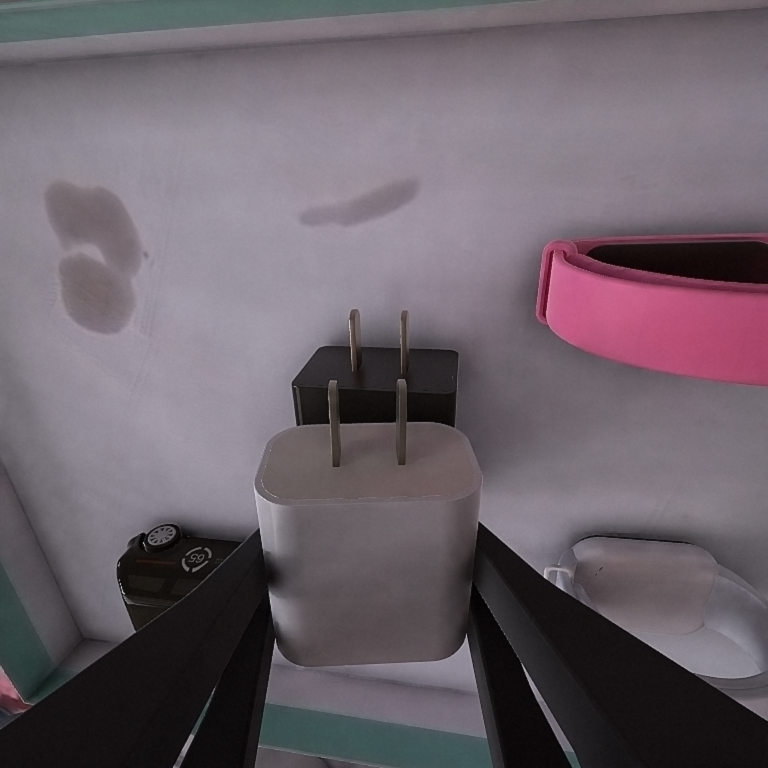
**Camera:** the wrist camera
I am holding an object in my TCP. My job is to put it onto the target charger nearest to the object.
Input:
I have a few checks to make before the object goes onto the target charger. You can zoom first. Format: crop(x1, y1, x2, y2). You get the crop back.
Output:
crop(190, 320, 540, 670)
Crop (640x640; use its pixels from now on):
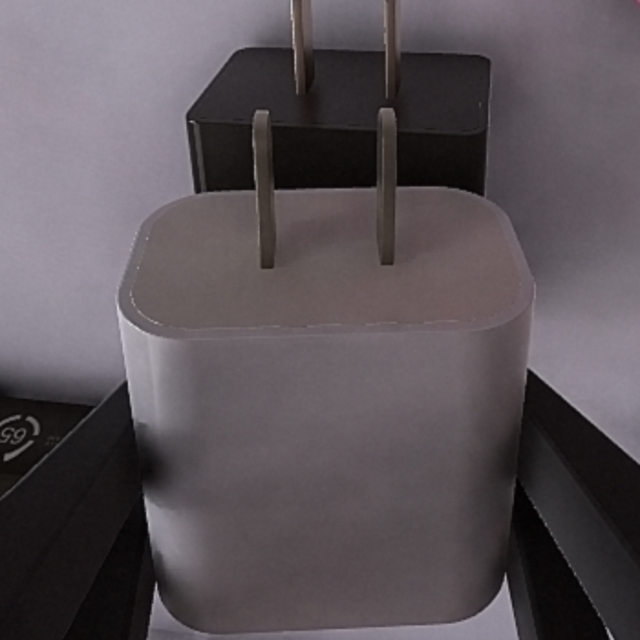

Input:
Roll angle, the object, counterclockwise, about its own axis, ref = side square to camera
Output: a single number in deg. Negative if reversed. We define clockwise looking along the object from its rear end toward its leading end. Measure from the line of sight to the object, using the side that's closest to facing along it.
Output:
-1

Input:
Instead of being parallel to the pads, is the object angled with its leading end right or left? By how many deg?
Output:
0°

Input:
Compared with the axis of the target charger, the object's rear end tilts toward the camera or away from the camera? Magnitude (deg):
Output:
4° toward

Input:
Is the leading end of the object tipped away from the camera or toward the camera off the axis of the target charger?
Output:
away

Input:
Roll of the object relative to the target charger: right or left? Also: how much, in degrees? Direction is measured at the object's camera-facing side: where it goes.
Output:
1° right

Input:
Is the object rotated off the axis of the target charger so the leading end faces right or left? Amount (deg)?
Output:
12° left

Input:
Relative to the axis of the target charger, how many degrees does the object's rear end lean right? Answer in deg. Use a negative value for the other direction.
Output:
12
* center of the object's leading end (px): [326, 324]
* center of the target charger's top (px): [335, 291]
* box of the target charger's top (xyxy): [184, 119, 483, 441]
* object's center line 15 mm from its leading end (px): [329, 405]
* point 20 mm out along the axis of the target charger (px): [304, 392]
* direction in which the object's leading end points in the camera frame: [-0.05, -0.42, 0.91]
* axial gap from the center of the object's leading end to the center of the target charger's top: 7.6 mm
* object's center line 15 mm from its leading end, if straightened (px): [302, 406]
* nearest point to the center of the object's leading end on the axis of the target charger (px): [324, 326]
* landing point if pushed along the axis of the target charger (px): [337, 290]
